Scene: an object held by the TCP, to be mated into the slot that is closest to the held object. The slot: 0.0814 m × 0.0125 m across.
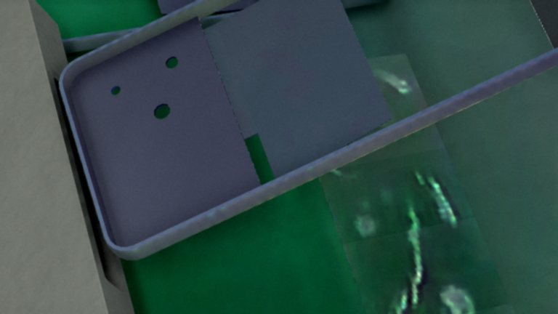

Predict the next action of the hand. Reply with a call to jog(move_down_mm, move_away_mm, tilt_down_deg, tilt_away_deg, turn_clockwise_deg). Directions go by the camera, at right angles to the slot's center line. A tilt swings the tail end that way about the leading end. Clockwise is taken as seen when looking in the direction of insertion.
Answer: jog(4.6, 9.9, 0, -3, 1)

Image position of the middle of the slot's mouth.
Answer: (87, 180)

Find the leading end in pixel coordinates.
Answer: (84, 166)

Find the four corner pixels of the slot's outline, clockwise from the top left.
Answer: (52, 75), (70, 93), (123, 293), (105, 278)

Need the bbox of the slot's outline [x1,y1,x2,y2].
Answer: [52, 75, 123, 293]

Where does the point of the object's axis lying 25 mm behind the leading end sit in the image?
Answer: (154, 132)

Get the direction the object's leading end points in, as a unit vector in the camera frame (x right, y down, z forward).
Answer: [-0.90, 0.43, 0.12]

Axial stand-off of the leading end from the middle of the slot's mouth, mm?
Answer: 4.2 mm

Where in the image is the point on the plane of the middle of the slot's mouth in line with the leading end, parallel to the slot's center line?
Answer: (72, 172)
